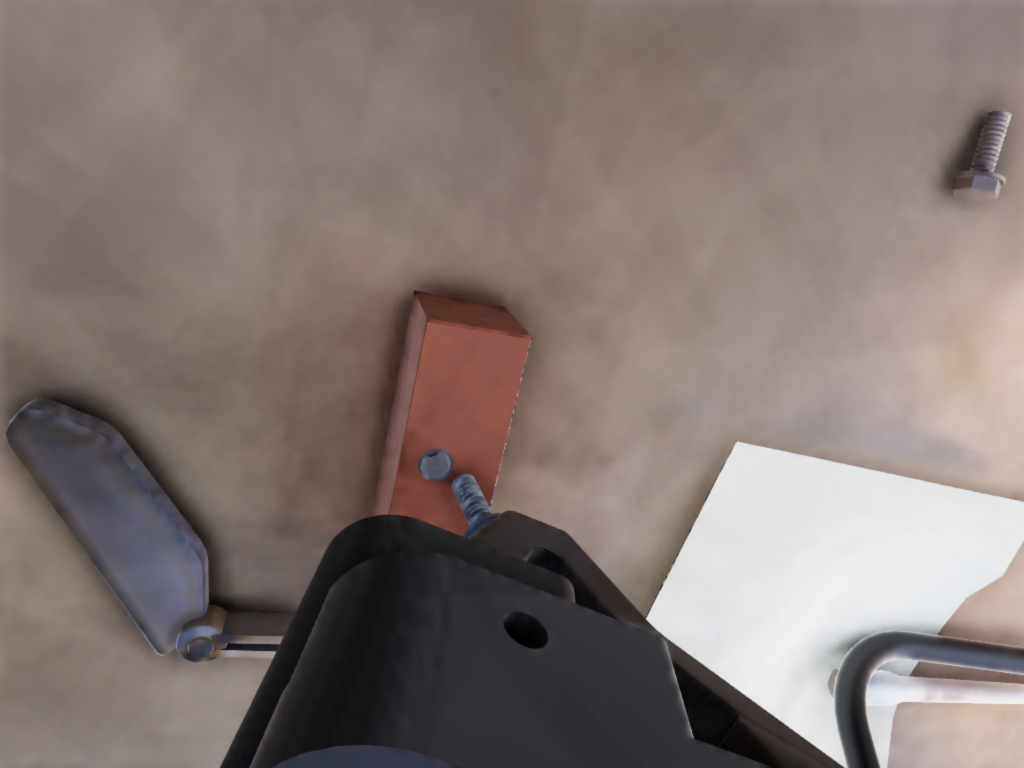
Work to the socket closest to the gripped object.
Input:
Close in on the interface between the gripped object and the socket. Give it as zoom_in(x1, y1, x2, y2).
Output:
zoom_in(390, 430, 520, 560)
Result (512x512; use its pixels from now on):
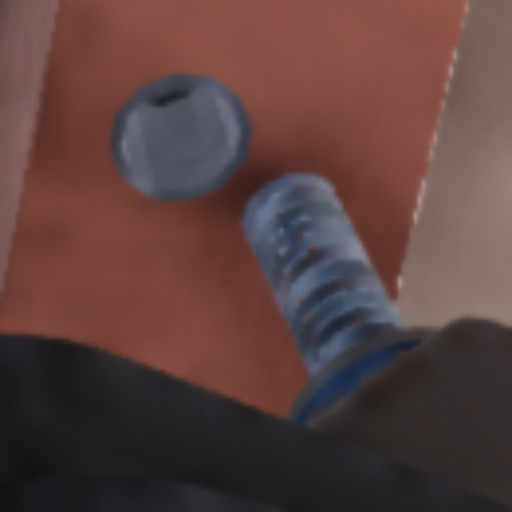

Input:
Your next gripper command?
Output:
Swing the gripped object's back end 5° left and 13° toward the camera, pivoting on its leading end. Shift the gripped object 4.7 mm left and 5.7 mm toward the camera. Then guide it straight in.
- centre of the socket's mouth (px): (180, 138)
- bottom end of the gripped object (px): (290, 213)
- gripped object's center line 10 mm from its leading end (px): (345, 326)
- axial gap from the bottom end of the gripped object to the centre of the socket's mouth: 2.1 mm
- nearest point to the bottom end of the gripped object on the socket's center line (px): (185, 154)
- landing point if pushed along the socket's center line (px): (284, 196)
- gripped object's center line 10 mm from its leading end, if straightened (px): (319, 300)
